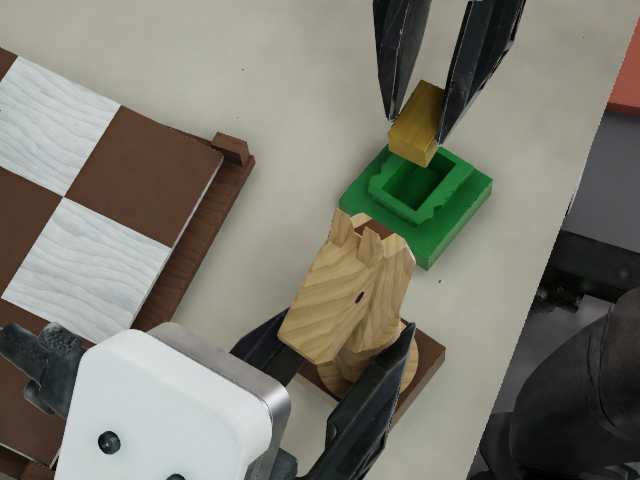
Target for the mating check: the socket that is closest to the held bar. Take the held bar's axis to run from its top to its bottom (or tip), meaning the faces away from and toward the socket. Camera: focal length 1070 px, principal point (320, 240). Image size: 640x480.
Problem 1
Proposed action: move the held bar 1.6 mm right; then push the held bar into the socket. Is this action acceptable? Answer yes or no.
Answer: No. That move goes the wrong way. Tilt the held bar's top 2° right and 7° away from the camera, pivoting on its bottom. Roll it 7° clockwise, as seen from its top. Shift the held bar 1.6 mm left. Then push it straight in.

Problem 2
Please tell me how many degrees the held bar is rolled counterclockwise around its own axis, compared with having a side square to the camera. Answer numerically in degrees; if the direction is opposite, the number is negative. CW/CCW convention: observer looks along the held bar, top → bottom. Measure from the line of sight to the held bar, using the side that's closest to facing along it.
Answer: -32

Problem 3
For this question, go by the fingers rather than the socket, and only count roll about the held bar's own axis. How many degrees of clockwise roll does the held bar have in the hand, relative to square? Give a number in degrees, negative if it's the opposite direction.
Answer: 8

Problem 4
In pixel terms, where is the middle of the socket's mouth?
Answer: (418, 176)

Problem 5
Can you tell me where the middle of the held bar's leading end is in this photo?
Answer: (424, 132)

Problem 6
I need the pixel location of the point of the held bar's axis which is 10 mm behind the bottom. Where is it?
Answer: (423, 120)

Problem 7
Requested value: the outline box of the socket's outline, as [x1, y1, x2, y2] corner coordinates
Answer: [380, 141, 457, 211]

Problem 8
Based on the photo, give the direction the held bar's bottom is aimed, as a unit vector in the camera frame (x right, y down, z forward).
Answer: [0.12, 0.35, 0.93]

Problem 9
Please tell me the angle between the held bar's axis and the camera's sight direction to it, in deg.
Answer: 27

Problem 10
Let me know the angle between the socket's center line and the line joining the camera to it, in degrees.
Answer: 31

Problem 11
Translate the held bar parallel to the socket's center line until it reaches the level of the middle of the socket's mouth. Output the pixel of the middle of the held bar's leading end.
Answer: (422, 177)

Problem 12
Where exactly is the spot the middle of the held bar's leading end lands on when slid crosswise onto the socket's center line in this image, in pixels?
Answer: (419, 131)
